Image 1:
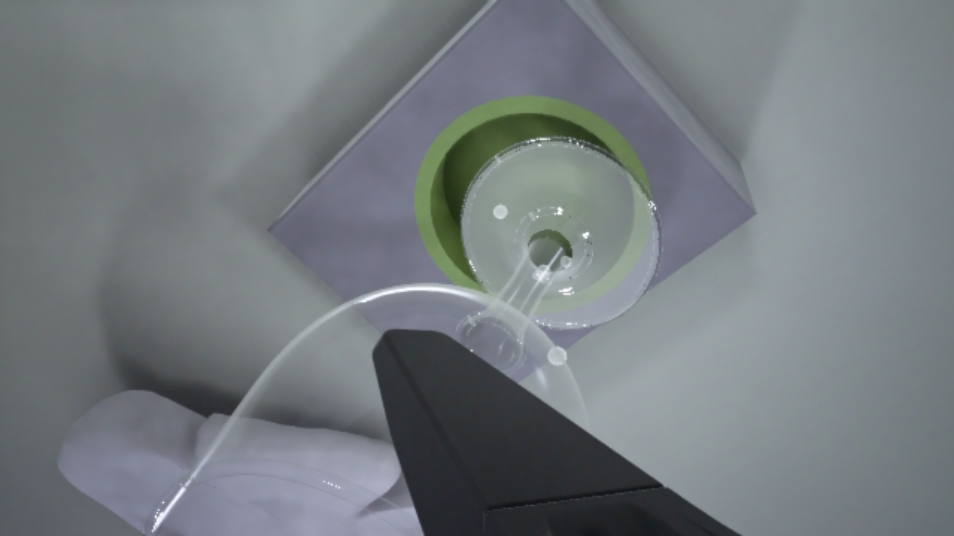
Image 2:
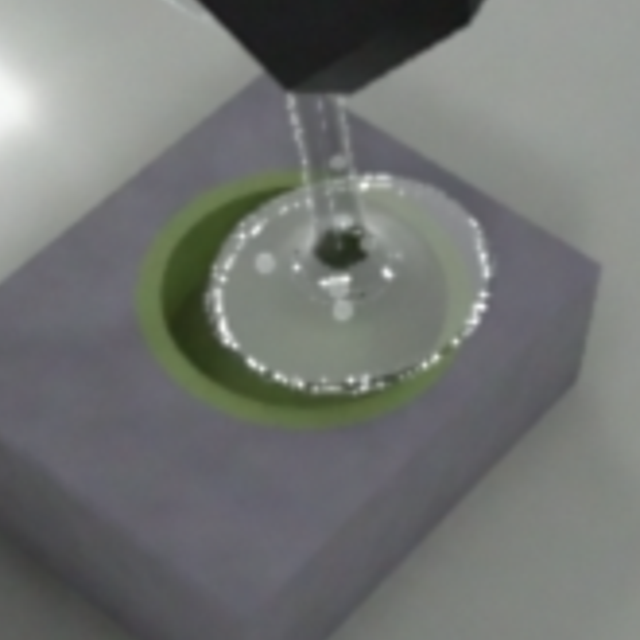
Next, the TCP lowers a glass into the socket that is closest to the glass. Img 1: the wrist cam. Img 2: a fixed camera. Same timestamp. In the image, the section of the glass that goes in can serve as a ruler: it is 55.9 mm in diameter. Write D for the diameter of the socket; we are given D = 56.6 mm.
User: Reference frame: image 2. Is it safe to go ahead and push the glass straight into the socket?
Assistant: Not yet. Swing the glass's tail end 9 deg to the right and 3 deg nearer to the camera, pivoting on its leading end. Move the glass 9 mm to the left and 3 mm further from the camera. Then push it straight in.
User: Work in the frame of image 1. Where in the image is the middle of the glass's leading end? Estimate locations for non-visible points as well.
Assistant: (558, 236)
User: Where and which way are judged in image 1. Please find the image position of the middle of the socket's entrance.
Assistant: (530, 212)
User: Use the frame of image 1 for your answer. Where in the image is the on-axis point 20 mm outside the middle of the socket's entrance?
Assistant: (522, 244)
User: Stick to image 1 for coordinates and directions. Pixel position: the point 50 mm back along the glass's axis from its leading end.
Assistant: (508, 316)
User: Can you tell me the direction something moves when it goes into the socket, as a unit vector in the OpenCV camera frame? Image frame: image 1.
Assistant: [0.16, -0.47, 0.87]
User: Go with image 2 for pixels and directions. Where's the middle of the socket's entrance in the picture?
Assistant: (304, 292)
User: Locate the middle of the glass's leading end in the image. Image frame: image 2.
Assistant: (350, 287)
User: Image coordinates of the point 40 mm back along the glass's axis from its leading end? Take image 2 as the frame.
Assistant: (322, 130)
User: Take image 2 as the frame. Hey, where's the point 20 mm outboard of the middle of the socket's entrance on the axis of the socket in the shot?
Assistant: (306, 222)
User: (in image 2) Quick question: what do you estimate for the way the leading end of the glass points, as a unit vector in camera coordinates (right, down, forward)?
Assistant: [0.14, 0.63, 0.76]
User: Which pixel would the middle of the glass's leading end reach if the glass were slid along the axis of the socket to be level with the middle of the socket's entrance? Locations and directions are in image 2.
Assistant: (349, 306)
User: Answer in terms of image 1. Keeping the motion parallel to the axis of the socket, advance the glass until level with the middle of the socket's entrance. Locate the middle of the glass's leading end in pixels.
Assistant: (560, 227)
